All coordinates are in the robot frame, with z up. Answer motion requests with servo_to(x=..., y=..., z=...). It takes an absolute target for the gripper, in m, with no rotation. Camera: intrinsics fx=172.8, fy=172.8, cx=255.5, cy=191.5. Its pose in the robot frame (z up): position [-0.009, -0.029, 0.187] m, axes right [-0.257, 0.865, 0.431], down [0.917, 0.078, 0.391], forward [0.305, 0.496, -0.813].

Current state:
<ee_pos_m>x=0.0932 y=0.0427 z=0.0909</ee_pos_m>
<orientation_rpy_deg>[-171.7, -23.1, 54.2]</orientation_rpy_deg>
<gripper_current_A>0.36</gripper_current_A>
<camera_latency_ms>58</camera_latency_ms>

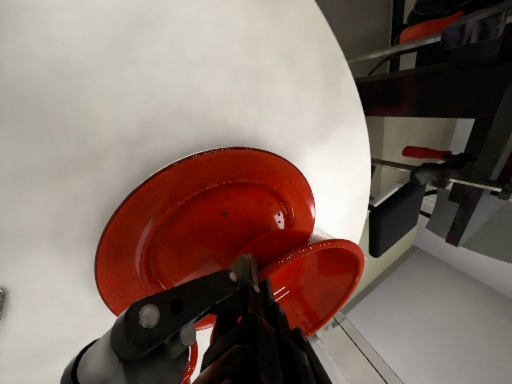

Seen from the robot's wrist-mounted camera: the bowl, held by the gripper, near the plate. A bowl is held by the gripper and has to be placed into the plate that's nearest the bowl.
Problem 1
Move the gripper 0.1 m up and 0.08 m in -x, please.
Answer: servo_to(x=0.0132, y=0.0427, z=0.1909)

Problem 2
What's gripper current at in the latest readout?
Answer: 0.36 A
